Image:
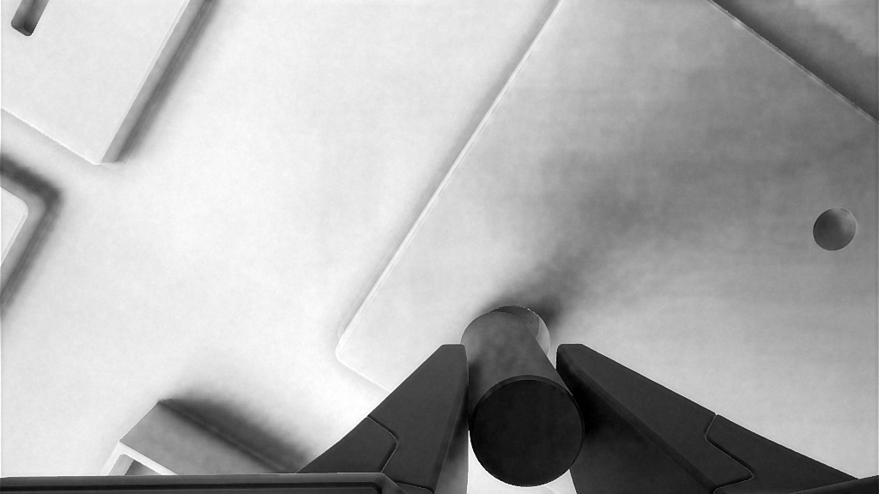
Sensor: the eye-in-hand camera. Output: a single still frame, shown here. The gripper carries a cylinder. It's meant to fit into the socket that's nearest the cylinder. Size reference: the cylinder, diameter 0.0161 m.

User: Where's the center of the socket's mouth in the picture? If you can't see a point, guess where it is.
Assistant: (511, 343)
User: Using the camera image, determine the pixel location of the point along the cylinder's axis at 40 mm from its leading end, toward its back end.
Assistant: (519, 410)
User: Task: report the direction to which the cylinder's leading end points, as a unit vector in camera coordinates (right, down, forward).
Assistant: [0.00, -0.08, 1.00]
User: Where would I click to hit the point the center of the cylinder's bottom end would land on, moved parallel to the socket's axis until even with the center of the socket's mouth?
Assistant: (496, 344)
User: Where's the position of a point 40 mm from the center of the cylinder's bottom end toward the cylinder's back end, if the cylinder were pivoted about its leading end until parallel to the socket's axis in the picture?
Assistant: (521, 436)
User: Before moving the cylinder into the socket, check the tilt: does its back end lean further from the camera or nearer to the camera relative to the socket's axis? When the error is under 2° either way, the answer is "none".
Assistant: nearer
